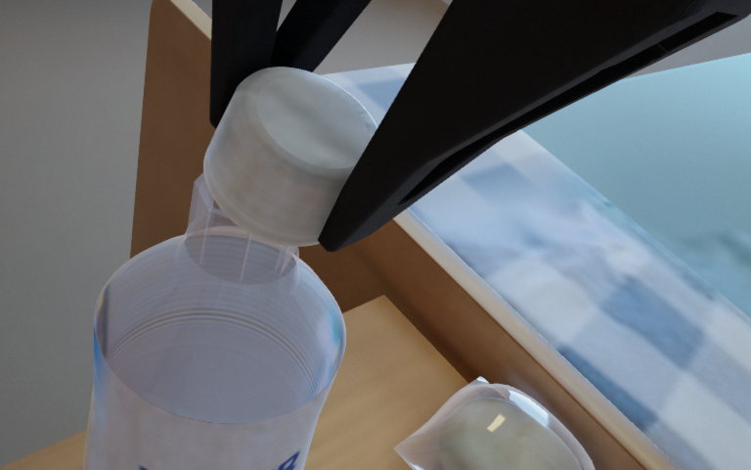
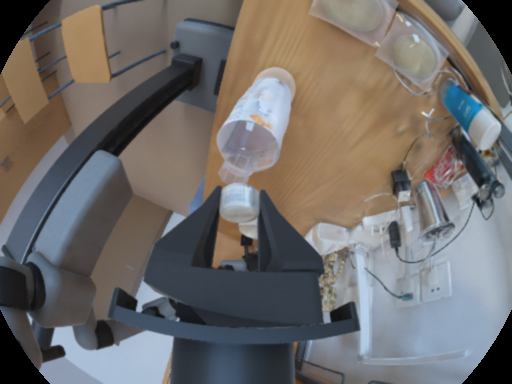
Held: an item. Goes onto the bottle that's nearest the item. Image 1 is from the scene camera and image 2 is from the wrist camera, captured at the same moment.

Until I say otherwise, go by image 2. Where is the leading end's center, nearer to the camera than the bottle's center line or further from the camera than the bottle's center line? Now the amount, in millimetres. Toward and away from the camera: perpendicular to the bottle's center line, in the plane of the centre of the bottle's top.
Further, 3.0 mm
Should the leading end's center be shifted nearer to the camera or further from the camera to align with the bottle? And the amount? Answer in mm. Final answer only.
Nearer, 3.0 mm
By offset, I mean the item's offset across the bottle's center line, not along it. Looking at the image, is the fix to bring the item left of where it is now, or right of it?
The fix is to bring it left.
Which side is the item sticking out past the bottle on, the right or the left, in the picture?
right
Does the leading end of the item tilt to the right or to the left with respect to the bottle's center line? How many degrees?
Left, 15 deg
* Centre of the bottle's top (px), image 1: [253, 191]
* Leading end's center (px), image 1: [275, 190]
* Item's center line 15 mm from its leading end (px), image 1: [305, 137]
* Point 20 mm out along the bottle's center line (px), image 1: [270, 109]
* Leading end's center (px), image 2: [240, 193]
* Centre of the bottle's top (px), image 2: [232, 177]
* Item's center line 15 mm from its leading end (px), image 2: [239, 210]
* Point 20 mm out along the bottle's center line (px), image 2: [223, 198]
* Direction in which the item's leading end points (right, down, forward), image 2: [-0.01, -0.82, 0.57]
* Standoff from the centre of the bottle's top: 8.5 mm
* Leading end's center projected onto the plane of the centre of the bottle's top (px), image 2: [243, 184]
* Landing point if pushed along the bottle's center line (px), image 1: [267, 223]
